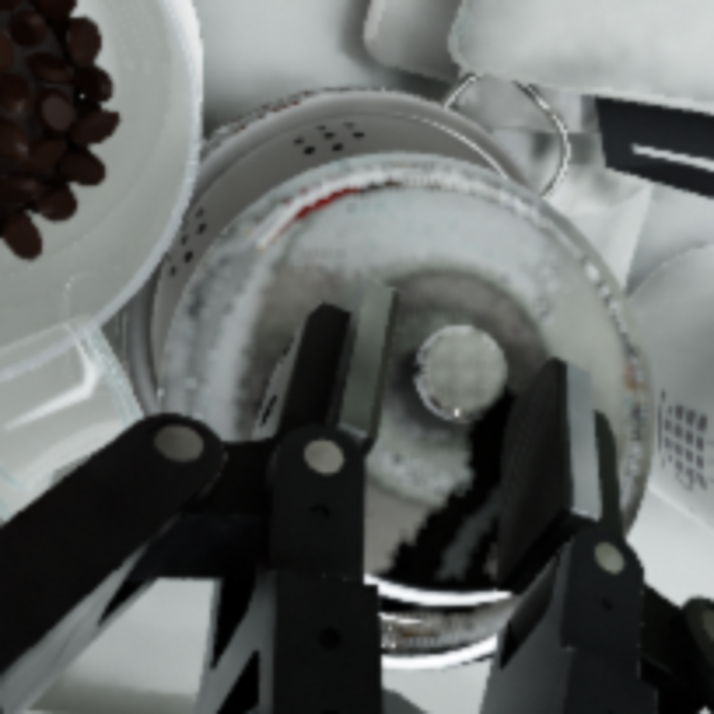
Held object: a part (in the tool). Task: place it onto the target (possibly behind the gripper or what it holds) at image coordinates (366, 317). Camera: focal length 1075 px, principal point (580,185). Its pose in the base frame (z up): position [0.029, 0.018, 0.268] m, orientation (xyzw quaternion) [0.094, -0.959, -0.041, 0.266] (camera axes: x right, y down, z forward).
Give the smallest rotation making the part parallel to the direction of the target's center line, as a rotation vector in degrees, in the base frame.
[-27, -6, 0]
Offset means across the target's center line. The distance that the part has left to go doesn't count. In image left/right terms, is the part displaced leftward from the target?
Yes
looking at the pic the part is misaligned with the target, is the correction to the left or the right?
to the right
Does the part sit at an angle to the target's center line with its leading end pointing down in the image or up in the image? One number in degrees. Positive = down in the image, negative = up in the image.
28
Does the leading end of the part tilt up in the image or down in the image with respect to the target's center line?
down
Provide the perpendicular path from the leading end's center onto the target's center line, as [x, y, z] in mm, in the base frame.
[-0.3, -4.7, 0.0]
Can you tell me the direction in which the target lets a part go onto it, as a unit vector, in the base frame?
[0.00, 0.00, -1.00]
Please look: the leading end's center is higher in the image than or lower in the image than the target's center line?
lower
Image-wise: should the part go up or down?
Up
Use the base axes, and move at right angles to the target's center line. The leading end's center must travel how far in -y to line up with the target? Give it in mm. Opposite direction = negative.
4.7
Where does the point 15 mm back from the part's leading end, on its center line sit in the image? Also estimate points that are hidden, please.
(458,374)
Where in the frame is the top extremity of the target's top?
(359,89)
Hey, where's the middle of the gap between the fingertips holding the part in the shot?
(458,356)
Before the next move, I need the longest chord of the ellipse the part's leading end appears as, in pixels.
520 px
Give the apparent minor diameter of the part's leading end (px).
490 px
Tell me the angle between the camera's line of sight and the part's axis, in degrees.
22°
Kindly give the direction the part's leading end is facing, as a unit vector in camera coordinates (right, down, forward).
[-0.44, 0.35, 0.82]
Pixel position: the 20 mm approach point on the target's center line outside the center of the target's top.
(398,339)
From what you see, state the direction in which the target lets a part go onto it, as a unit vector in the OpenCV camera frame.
[-0.50, -0.13, 0.86]
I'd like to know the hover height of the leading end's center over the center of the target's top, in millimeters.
40.7 mm
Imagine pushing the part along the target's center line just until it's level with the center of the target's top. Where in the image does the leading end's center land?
(361,337)
